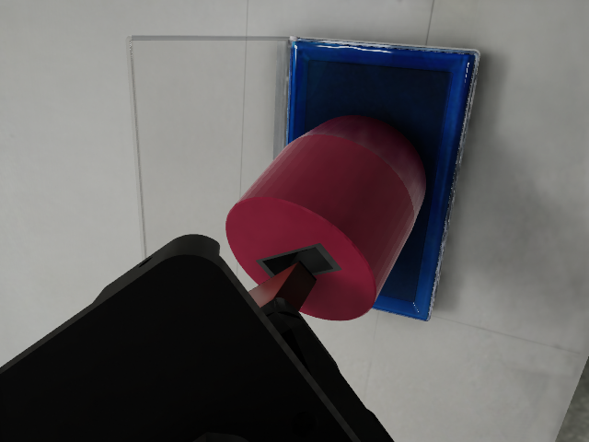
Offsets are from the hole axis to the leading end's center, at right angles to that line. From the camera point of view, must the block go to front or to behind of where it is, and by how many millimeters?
To front, 7.5 mm
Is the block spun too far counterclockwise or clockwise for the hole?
Counterclockwise
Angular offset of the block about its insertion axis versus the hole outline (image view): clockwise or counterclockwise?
counterclockwise
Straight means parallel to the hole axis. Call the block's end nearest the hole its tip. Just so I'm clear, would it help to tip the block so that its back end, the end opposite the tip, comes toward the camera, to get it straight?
No
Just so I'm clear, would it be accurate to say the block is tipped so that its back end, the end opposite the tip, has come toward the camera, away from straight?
Yes
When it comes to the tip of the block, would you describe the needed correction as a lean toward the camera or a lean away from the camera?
Toward
